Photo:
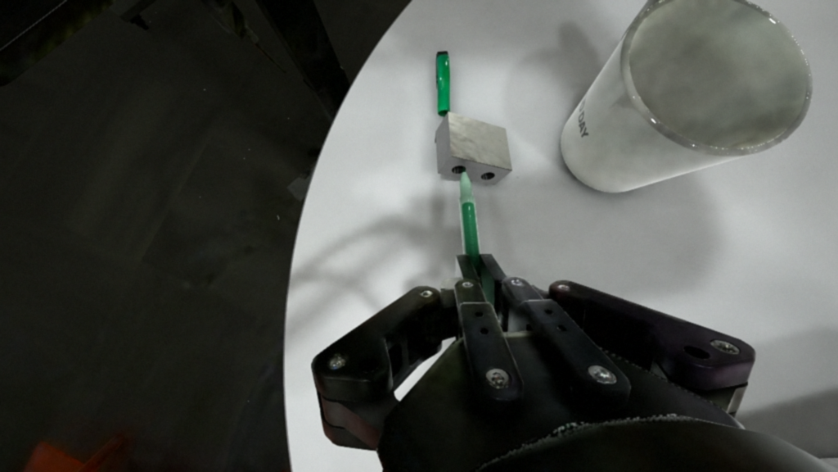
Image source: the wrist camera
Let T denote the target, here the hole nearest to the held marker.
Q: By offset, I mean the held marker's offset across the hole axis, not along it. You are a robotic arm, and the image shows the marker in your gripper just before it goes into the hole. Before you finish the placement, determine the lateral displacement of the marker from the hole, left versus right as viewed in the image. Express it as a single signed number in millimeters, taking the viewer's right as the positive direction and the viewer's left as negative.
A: +3.4 mm

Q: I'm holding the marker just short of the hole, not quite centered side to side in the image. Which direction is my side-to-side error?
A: Rightward.

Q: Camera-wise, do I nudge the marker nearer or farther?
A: farther
